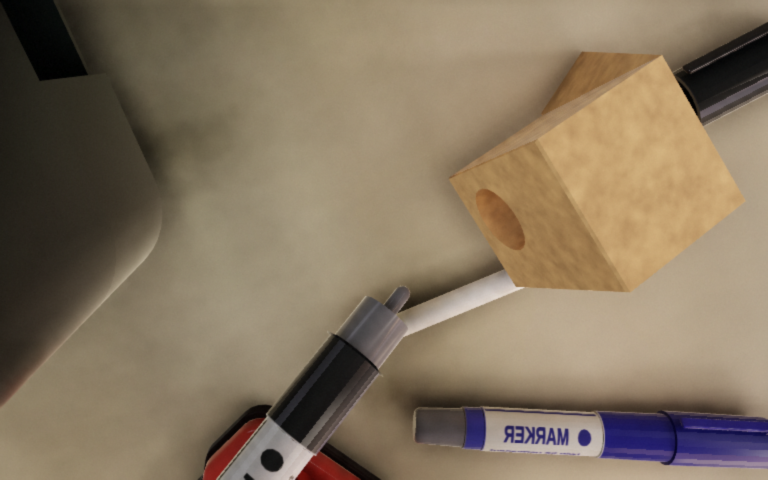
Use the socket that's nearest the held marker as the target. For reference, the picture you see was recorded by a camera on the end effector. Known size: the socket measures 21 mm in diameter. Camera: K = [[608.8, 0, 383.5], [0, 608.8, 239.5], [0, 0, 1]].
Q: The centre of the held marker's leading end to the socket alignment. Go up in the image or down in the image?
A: Up

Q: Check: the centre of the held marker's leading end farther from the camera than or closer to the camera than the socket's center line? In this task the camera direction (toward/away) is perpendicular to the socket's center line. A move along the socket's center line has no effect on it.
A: Farther

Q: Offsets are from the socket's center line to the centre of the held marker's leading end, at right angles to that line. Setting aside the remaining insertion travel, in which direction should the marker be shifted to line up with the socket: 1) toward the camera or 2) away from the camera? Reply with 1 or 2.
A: 1

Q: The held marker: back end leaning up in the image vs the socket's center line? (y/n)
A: No

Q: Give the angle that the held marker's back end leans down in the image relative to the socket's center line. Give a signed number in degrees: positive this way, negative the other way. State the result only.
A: 16
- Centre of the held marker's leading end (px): [407, 287]
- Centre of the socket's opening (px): [499, 219]
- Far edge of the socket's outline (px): [488, 227]
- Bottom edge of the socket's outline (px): [521, 249]
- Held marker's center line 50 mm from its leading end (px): [293, 431]
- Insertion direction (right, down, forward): [0.81, -0.54, 0.23]
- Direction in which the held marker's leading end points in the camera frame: [0.61, -0.75, 0.26]
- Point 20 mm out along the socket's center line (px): [445, 257]
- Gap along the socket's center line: 32.3 mm
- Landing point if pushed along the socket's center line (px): [493, 226]
